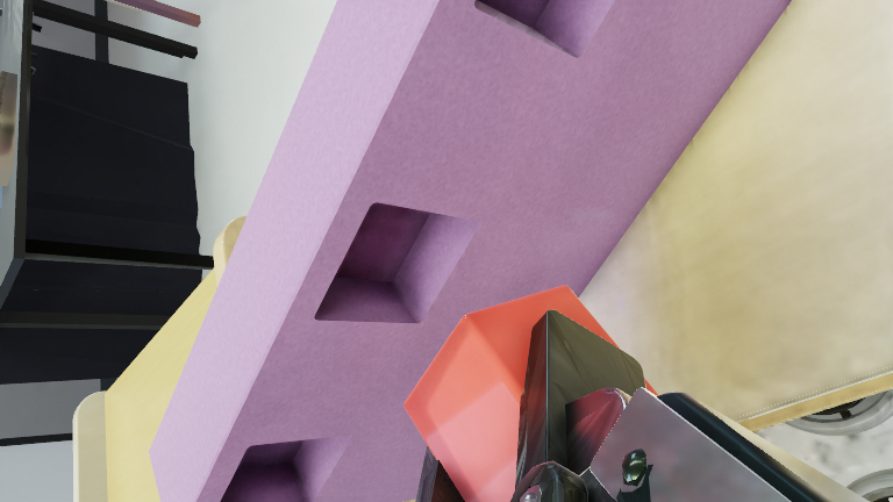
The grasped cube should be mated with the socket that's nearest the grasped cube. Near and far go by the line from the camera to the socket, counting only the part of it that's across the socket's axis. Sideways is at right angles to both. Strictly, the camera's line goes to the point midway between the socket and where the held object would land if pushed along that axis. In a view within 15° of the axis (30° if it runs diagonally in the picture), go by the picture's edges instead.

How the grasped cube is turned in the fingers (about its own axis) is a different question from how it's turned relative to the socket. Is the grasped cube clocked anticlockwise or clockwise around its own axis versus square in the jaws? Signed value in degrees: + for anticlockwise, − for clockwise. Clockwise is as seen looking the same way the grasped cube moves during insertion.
+10
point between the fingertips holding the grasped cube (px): (529, 400)
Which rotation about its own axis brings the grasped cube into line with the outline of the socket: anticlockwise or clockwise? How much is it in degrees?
11 degrees clockwise
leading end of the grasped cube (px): (483, 343)
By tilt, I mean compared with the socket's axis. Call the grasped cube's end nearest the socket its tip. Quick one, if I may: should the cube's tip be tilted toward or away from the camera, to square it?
Away
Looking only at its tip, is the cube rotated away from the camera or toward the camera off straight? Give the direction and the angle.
Toward the camera, 13°
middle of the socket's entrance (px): (399, 269)
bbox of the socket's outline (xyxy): [312, 201, 481, 323]
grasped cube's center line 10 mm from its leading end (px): (513, 383)
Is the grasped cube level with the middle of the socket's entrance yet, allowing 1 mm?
no
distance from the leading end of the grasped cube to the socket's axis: 0.0053 m
